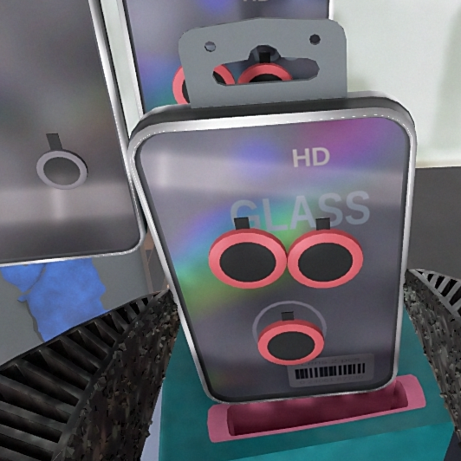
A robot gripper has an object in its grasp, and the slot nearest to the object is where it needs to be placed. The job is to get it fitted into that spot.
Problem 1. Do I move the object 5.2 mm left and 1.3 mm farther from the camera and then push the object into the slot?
Not yet. That move goes the wrong way. Swing the object's back end 4° right and 2° farther from the camera, pivoting on its leading end. Roll it 7° counterclockwise, as seen from its back end. Move the object 5.2 mm right and 1.3 mm farther from the camera. Then push it straight in.
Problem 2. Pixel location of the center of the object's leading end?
(302, 387)
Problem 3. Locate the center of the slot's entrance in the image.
(319, 406)
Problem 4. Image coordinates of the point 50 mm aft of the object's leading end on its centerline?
(288, 268)
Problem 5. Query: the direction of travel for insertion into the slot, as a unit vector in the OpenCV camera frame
[-0.04, 0.80, 0.60]
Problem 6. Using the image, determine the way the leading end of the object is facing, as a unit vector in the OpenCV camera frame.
[0.04, 0.78, 0.63]
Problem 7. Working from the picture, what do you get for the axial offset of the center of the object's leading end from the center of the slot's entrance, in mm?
11.9 mm
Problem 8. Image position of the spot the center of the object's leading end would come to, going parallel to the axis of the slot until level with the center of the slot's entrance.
(302, 410)
